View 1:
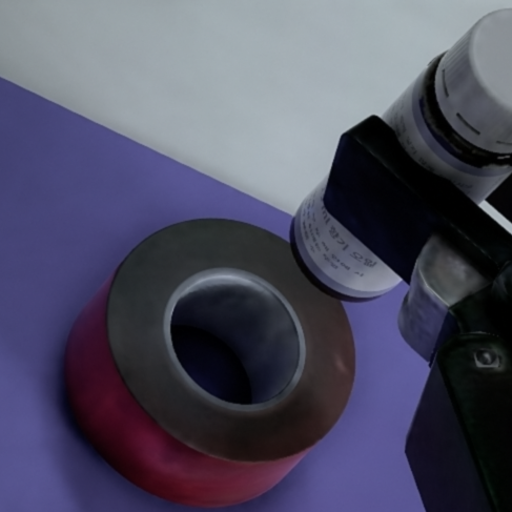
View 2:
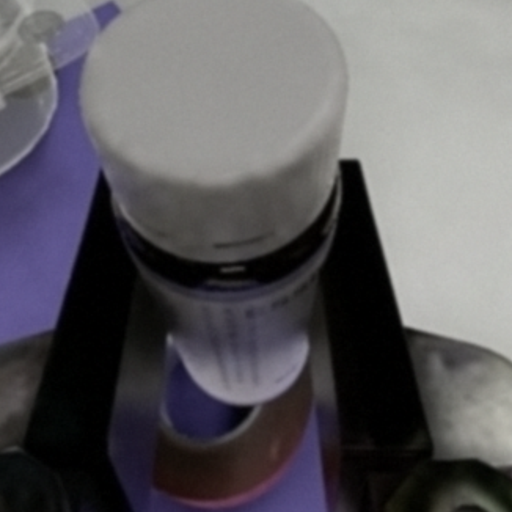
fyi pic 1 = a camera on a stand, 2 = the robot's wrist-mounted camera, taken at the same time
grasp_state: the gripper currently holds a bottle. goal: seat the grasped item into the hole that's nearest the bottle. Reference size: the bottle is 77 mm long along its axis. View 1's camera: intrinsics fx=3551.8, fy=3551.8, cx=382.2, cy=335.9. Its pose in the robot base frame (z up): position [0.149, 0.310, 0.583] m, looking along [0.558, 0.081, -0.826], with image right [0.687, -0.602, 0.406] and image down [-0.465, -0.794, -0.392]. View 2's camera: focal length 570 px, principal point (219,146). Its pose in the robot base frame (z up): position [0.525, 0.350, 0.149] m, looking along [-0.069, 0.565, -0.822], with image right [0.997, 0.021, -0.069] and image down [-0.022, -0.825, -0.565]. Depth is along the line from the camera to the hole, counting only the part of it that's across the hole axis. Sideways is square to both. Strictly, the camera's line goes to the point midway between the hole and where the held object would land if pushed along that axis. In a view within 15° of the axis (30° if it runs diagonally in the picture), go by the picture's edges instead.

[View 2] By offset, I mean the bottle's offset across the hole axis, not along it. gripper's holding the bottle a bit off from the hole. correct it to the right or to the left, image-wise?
to the left
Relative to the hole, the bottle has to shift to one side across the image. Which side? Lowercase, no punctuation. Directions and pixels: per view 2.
left
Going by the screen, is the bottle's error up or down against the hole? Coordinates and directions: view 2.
The error is down on the screen.
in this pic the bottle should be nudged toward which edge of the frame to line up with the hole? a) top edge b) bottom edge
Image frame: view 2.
a
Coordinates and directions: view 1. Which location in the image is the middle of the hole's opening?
(236,338)
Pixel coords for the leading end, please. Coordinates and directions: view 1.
(344,248)
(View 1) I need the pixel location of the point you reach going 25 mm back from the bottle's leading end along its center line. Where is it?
(399,191)
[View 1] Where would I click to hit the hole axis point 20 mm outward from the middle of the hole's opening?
(275,297)
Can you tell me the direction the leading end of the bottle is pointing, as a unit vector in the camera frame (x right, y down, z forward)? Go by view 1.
[-0.41, 0.39, 0.83]
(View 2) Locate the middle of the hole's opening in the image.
(206,376)
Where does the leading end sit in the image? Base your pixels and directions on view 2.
(244,341)
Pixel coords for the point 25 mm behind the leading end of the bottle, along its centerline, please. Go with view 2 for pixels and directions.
(238,295)
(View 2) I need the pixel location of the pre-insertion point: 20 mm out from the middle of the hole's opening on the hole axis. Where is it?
(198,354)
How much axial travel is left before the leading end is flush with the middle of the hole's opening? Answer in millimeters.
33 mm
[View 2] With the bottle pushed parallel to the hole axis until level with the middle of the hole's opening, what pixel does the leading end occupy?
(249,381)
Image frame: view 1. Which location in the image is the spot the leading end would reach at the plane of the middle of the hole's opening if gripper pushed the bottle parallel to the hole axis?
(276,318)
